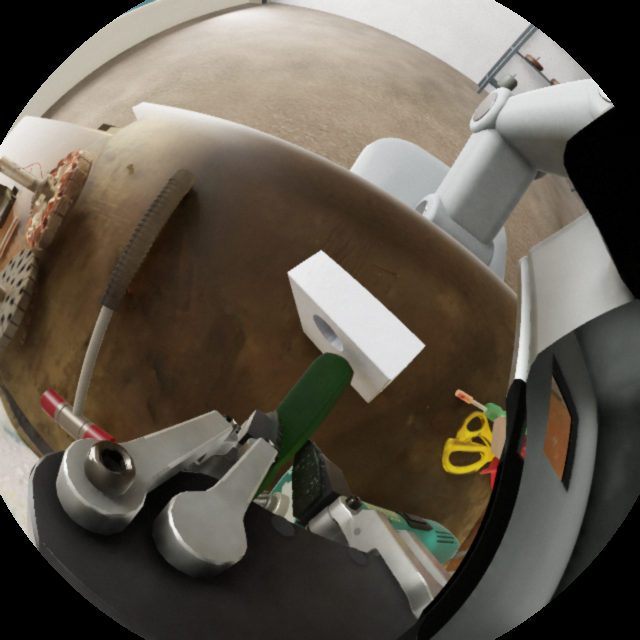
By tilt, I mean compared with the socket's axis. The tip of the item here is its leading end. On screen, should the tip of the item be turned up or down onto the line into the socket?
down

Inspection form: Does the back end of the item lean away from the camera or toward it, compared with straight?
The back end leans 11° toward the camera.

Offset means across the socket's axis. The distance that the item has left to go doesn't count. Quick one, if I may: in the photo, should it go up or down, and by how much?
Up, 18.1 mm

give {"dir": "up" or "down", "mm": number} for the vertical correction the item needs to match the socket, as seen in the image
{"dir": "up", "mm": 18.1}
